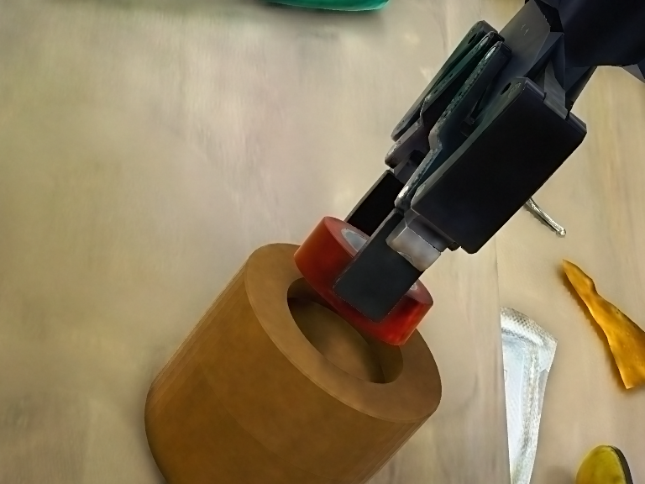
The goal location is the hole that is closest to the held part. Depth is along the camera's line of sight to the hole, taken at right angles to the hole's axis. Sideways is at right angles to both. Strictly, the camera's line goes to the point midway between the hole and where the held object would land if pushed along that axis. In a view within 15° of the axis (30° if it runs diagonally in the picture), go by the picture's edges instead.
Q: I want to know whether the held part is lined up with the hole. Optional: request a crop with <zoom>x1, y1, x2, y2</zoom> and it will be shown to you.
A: <zoom>170, 160, 420, 410</zoom>
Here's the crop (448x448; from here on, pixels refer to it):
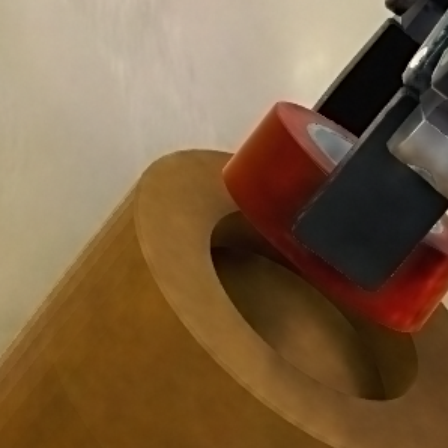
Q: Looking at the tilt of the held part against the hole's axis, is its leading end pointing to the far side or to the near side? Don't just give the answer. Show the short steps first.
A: If it were straight, the held part would be seen about 63° from end-on
It's seen about 78° from end-on
Its rear end leans 78 - 63 = 15° to the far side, so its leading end points to the near side
=> near side
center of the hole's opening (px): [315, 302]
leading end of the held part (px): [320, 249]
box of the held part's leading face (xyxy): [220, 168, 418, 334]
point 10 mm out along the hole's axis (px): [343, 270]
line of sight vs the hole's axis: 62 degrees
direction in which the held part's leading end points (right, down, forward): [-0.62, 0.76, 0.20]
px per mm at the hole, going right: 4.8
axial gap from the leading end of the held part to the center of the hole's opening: 10.2 mm
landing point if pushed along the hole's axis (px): [291, 282]
